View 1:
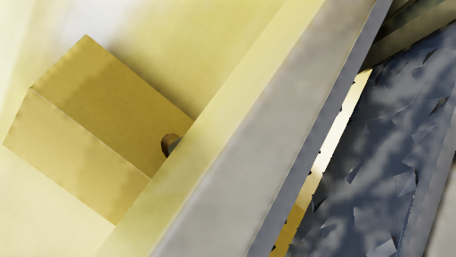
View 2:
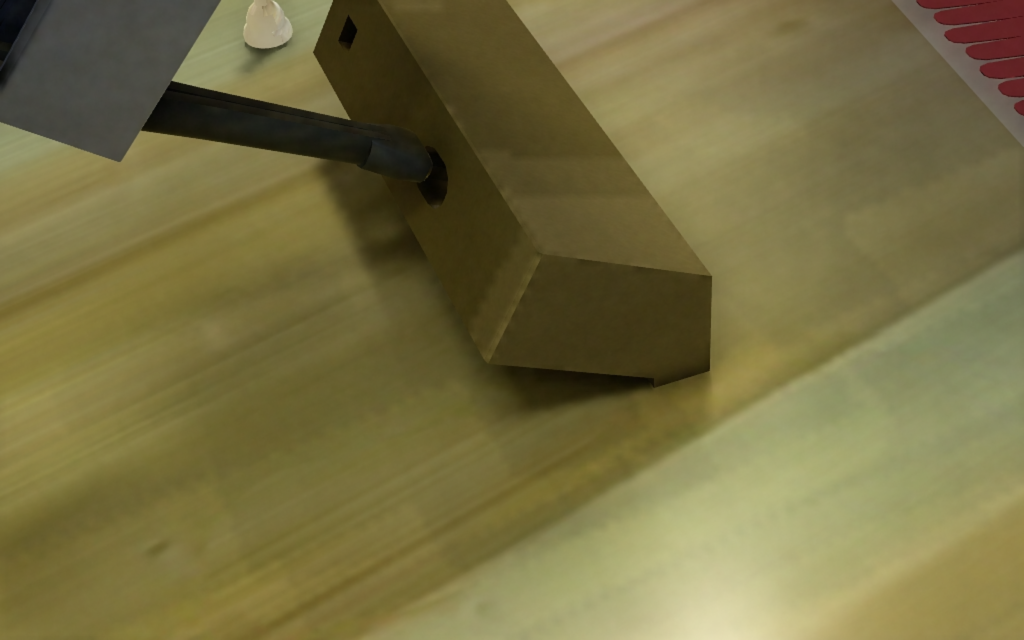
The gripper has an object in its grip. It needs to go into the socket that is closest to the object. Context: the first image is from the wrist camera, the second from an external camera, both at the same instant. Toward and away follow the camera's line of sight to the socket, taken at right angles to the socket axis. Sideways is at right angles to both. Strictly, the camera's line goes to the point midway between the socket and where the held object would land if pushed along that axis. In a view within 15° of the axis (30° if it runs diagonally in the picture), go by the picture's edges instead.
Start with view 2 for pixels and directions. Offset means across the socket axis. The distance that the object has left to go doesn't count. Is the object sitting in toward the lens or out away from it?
in
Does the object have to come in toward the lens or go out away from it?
out
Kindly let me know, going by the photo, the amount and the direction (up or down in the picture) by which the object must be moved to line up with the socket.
Down, 3.3 mm
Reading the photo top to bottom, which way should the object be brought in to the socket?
Toward the bottom
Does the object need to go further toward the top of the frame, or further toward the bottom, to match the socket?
Further toward the bottom
